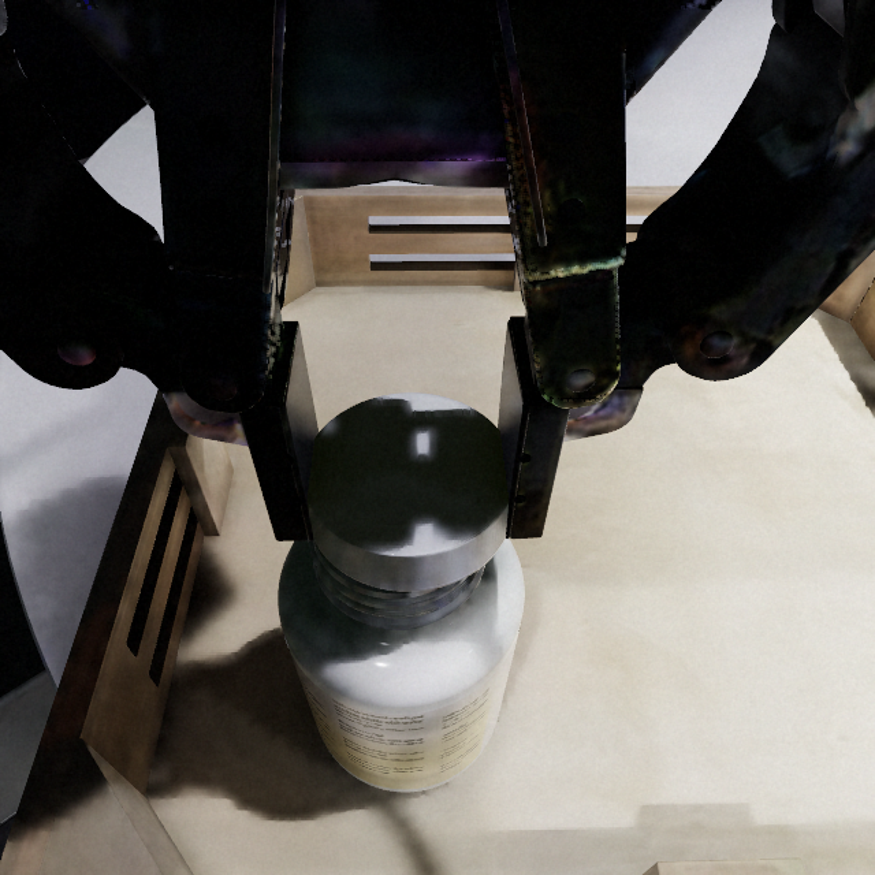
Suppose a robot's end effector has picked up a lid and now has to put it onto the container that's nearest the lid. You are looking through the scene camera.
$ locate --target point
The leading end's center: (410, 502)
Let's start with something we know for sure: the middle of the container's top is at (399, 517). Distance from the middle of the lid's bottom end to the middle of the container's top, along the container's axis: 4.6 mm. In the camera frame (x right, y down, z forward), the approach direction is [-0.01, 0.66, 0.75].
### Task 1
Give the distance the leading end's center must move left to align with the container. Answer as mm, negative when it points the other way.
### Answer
2.3

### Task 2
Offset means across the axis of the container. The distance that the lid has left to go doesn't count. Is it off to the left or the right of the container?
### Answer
right

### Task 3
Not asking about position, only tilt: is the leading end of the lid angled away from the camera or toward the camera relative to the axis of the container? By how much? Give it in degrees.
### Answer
Toward, 1°

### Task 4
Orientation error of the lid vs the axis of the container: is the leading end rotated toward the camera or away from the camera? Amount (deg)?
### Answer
Toward, 1°

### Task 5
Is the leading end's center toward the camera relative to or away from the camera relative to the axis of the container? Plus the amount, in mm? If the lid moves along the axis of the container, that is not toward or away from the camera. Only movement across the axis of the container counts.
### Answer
Away, 0.3 mm

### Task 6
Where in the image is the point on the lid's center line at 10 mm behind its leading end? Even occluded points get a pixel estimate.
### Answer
(409, 469)

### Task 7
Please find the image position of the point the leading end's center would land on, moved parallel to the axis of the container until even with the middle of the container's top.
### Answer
(410, 515)

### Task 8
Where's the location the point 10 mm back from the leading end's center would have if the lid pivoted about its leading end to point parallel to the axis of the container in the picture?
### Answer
(409, 470)

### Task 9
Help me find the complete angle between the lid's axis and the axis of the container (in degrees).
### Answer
1°
